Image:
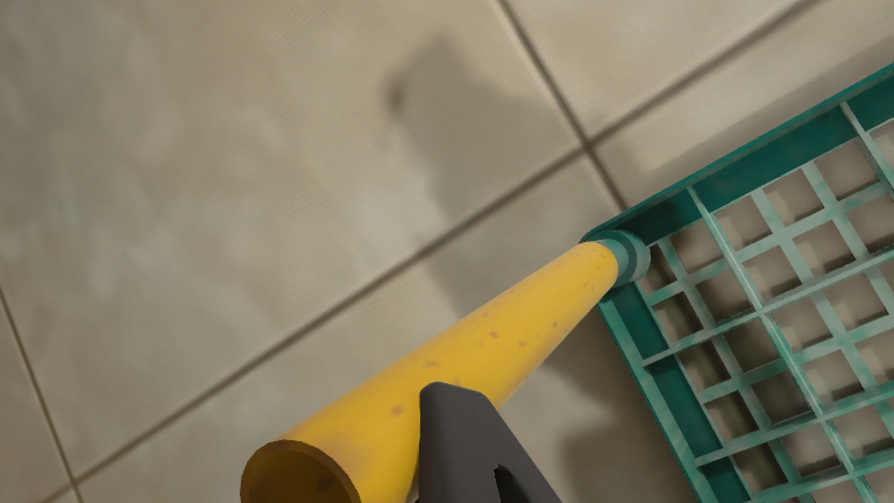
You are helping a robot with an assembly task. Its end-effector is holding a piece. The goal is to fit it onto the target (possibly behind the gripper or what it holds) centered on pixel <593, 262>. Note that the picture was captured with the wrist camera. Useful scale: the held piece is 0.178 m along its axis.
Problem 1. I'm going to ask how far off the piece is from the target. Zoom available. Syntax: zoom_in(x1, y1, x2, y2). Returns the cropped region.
zoom_in(540, 210, 670, 340)
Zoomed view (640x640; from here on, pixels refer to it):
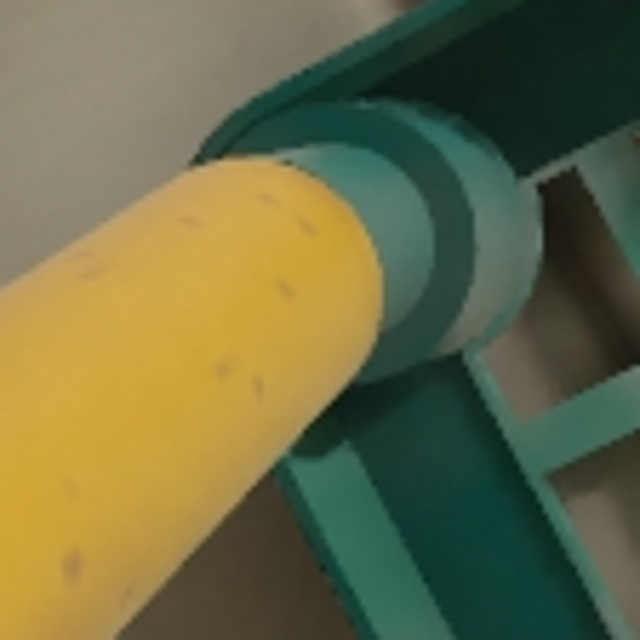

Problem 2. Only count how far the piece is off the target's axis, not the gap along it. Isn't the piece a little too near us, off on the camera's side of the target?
Yes

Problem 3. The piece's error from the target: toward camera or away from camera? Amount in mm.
Toward camera, 1.2 mm.

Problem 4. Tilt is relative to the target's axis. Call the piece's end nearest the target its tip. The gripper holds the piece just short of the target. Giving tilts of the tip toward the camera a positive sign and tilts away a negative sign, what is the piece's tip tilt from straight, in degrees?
-2.1°

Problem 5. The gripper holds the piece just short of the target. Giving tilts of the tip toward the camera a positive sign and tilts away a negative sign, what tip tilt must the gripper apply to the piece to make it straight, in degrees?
+2.1°
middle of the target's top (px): (260, 260)
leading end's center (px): (247, 290)
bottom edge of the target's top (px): (284, 361)
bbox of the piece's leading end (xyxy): [116, 158, 383, 420]
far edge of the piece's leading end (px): (120, 319)
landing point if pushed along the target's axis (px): (281, 281)
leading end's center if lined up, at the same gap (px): (225, 268)
